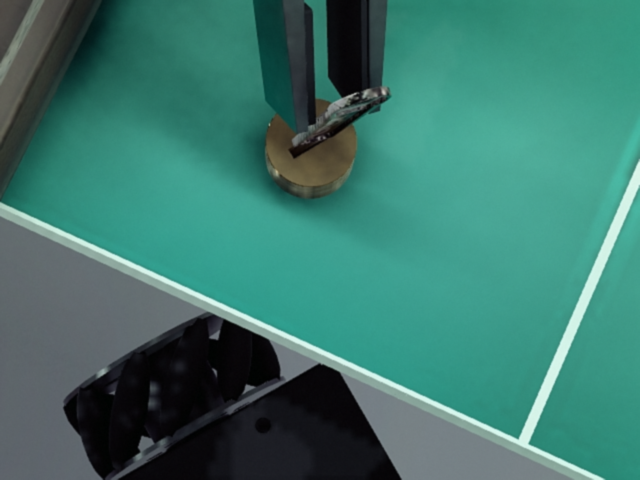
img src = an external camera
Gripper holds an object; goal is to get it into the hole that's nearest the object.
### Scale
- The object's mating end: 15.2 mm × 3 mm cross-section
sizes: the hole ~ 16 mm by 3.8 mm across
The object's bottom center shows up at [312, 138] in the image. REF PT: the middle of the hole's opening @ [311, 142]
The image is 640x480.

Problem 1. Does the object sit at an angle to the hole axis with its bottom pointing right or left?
left
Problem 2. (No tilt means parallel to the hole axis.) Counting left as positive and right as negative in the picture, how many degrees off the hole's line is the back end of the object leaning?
-17°
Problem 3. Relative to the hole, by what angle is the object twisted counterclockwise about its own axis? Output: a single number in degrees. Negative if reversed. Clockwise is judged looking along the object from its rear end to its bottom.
-13
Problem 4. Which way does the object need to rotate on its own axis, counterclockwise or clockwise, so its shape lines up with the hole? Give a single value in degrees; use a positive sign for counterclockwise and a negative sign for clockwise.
13
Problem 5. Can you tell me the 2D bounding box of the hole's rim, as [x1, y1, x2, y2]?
[288, 125, 334, 158]
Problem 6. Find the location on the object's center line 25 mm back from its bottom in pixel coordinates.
[337, 119]
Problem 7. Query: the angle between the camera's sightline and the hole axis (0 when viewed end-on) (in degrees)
13 degrees
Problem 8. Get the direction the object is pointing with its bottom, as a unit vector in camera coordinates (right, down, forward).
[-0.32, 0.18, 0.93]
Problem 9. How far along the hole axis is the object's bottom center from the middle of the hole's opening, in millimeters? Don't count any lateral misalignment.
Unclear from nearly end-on: about 0 to 40 mm. A look from the side would help.
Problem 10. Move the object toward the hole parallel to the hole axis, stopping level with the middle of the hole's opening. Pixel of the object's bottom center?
[312, 140]
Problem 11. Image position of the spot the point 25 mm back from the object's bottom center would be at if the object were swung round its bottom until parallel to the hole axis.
[314, 120]
